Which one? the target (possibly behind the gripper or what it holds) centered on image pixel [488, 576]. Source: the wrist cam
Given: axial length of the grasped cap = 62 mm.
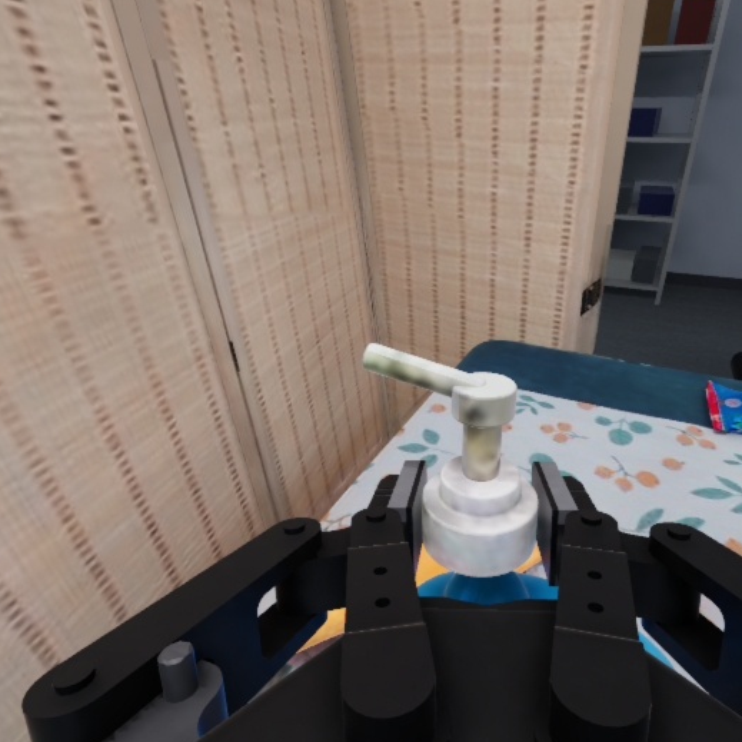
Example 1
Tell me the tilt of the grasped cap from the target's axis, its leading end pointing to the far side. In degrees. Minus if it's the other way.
-7
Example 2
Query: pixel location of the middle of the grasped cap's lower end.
(478, 536)
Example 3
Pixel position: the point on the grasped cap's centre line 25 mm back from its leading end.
(480, 470)
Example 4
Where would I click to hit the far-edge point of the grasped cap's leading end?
(480, 502)
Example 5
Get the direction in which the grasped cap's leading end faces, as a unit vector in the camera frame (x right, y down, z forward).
[-0.01, 0.91, 0.41]
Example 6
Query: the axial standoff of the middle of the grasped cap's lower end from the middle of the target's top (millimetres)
18.6
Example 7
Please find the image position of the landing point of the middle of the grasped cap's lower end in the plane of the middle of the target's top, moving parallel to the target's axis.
(476, 575)
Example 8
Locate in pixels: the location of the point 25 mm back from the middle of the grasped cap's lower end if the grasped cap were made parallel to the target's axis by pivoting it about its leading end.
(480, 476)
